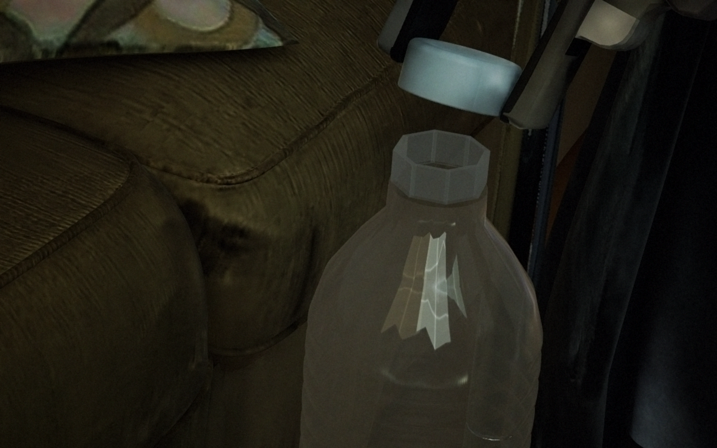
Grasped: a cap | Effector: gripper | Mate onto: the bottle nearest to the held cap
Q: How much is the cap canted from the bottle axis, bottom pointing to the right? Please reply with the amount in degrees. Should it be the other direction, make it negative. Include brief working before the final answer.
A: Bottom at (453, 100)
10 mm back along its center line: (464, 63)
If it were straight, that would be at (457, 64)
The difference has a component of 6.0 px to the right
At about 3.95 px/mm, that's 6.0 / 3.95 = 1.5 mm
Its top leans asin(1.5 / 10) = 9° that way, so its bottom points to the left
Answer: -9
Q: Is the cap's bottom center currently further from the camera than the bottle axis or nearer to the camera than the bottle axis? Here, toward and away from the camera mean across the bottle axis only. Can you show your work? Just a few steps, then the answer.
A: Bottom at (453, 100), bottle at (441, 149)
Gap along the axis ≈ 8.6 mm
Pushed straight on, it lands at (450, 131)
Its miss has a component of 19.3 px further from the camera
Scale that way ≈ 1.65 px/mm
Offset = 19.3 / 1.65 = 11.7 mm
Answer: further
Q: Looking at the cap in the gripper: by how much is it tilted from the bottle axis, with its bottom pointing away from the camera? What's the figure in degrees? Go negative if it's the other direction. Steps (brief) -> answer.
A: If it were straight, the cap would be seen about 67° from end-on
It's seen about 83° from end-on
Its top leans 83 - 67 = 16° further from the camera, so its bottom points nearer to the camera
Answer: -16
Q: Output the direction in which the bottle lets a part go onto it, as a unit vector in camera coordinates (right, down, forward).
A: [-0.07, 0.88, 0.47]
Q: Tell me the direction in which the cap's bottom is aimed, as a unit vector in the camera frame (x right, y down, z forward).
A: [-0.25, 0.95, 0.21]
